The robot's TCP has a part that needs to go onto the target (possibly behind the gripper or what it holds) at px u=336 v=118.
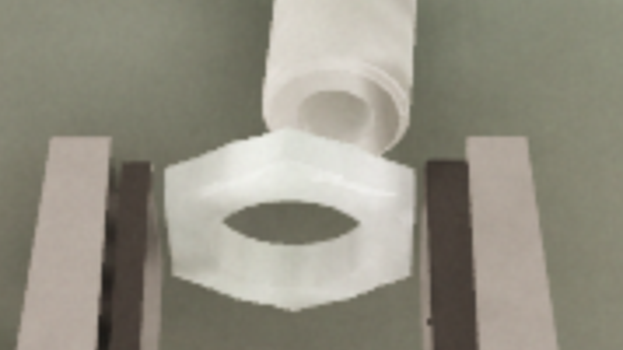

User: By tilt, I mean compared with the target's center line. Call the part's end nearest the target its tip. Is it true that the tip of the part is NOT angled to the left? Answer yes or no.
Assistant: no
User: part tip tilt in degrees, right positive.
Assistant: -4
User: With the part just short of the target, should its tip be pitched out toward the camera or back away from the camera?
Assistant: Back away from the camera
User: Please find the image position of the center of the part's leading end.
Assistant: (291, 202)
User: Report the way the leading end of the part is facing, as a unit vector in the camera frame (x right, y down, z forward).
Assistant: [-0.01, -0.84, 0.54]
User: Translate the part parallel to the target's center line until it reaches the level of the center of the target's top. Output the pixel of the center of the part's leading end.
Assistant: (300, 114)
